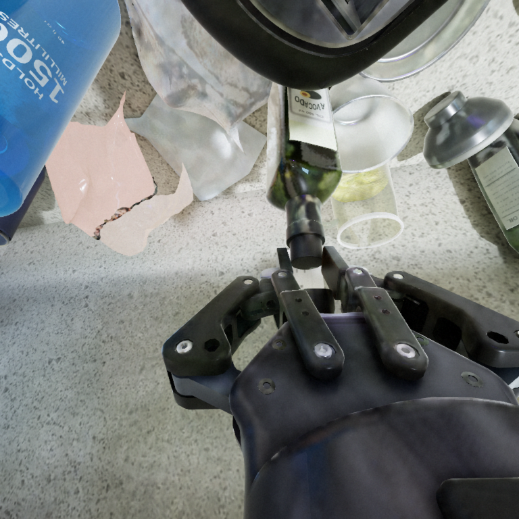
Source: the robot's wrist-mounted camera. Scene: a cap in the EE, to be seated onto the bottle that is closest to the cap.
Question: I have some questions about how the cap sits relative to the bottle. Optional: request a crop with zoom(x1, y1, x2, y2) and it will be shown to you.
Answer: zoom(250, 220, 350, 320)
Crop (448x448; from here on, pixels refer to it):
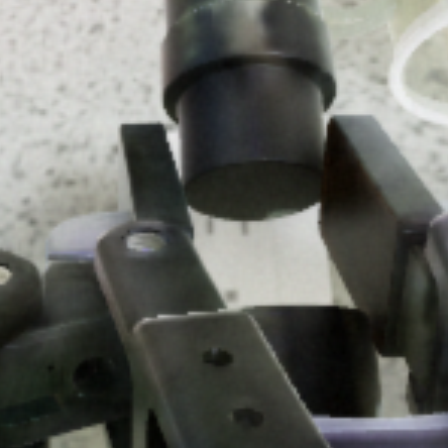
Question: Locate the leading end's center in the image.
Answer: [265, 321]
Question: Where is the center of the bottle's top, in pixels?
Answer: [254, 193]
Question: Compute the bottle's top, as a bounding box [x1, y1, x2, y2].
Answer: [180, 160, 330, 222]
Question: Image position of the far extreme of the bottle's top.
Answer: [256, 222]
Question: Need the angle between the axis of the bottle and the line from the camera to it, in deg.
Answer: 65°
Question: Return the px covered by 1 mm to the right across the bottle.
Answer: 6.1
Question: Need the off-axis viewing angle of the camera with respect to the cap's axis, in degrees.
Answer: 81°
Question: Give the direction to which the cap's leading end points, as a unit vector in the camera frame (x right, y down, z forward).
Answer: [-0.02, -0.96, 0.29]
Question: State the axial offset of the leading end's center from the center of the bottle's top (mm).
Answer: 26 mm
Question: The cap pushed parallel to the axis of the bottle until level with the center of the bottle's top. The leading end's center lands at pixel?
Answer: [254, 162]
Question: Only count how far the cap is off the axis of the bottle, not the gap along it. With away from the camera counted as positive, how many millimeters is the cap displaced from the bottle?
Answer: -12 mm
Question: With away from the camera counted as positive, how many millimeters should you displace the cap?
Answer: 12 mm
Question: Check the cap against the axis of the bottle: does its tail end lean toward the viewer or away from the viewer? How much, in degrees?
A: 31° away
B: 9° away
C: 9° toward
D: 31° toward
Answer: B
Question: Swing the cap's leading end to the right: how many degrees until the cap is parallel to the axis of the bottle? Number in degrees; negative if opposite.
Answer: +1
